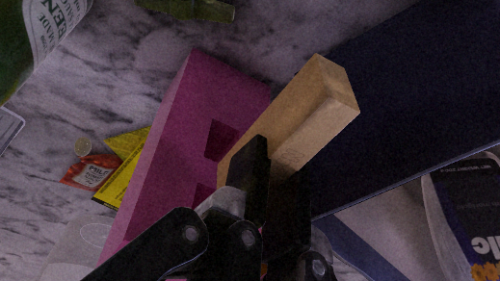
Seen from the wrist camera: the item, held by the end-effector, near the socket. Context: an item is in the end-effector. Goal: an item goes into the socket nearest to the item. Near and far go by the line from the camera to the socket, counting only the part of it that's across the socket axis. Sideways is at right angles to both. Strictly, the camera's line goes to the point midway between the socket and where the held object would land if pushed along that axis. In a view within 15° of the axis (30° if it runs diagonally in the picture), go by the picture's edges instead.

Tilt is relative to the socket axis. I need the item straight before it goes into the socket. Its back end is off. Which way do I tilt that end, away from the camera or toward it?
Toward the camera.

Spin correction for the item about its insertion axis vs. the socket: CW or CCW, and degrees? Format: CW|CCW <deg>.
CW 6

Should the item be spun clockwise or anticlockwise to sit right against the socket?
clockwise

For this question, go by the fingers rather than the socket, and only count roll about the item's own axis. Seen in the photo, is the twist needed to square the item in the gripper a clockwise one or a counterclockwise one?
It's a clockwise twist.

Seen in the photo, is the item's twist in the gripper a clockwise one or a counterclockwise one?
It's a counterclockwise twist.

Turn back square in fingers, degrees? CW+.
+6°
